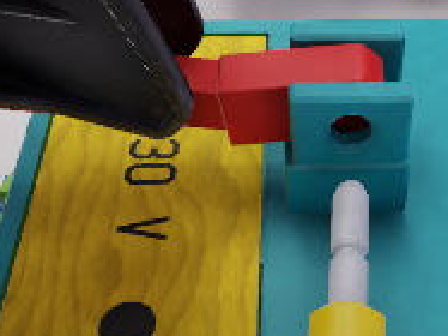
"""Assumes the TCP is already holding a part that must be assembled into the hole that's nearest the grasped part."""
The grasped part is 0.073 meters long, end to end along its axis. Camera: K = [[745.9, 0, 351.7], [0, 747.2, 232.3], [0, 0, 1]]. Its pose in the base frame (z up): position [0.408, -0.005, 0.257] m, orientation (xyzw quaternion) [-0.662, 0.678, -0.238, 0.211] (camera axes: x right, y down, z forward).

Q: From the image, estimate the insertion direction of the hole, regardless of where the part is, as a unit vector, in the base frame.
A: [1.00, 0.00, 0.01]

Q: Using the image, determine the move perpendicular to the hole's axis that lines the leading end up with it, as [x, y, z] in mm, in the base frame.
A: [0.0, -0.3, 4.6]

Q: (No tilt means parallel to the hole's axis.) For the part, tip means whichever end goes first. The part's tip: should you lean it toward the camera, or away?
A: away

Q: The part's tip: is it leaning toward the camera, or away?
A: toward

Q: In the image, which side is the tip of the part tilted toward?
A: Right

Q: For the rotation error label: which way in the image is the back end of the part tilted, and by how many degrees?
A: Left, 3°

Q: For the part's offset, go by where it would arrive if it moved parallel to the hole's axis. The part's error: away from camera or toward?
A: Away from the camera.

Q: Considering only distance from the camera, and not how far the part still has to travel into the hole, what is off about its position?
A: It is too far from the camera
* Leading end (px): (351, 186)
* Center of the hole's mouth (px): (351, 134)
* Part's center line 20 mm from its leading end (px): (348, 260)
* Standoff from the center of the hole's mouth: 12.0 mm
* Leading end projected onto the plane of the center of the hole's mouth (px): (349, 147)
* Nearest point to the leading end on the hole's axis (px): (353, 173)
